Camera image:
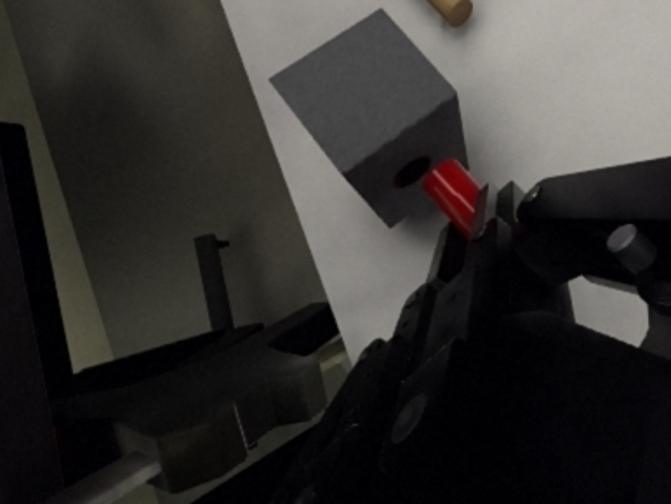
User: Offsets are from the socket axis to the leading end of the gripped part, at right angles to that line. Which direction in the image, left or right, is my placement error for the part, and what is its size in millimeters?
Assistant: Right, 7.4 mm
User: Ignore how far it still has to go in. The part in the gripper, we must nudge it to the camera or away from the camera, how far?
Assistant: Away from the camera, 2.6 mm.
